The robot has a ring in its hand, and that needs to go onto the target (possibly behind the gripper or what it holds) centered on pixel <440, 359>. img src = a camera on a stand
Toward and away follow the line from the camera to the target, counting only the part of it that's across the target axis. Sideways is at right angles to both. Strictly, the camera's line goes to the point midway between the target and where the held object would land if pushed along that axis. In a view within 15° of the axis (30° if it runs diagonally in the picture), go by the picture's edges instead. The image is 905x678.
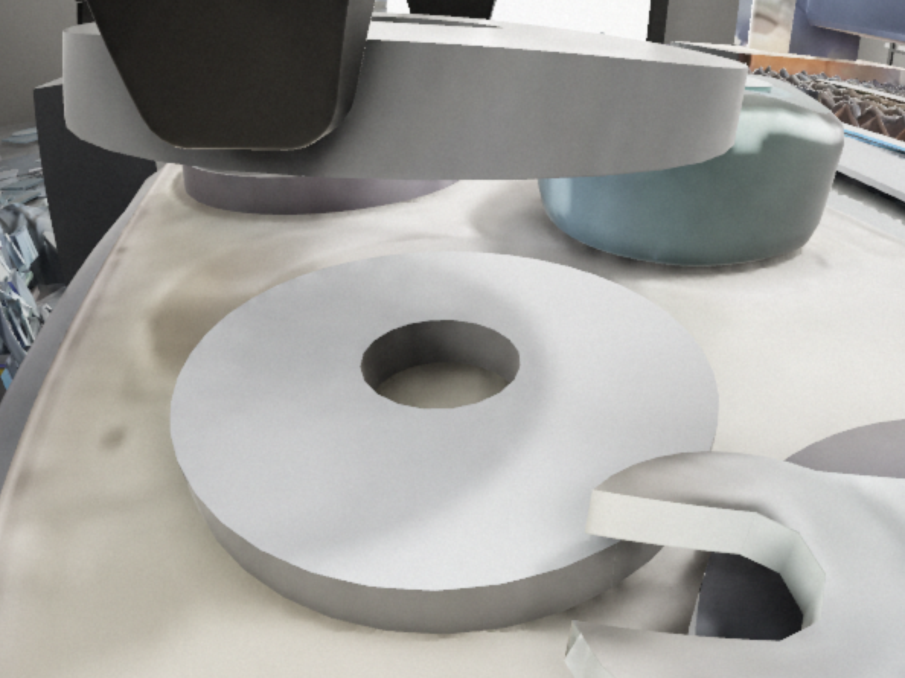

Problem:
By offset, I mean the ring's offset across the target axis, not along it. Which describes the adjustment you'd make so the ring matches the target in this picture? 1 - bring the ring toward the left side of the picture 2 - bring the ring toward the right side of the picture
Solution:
2

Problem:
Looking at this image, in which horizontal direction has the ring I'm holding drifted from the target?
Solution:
To the left.

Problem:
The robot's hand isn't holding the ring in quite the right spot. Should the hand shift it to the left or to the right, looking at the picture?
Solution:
It should shift it to the right.

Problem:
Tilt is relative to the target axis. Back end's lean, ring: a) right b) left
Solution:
a

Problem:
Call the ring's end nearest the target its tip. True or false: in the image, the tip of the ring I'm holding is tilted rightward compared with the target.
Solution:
False
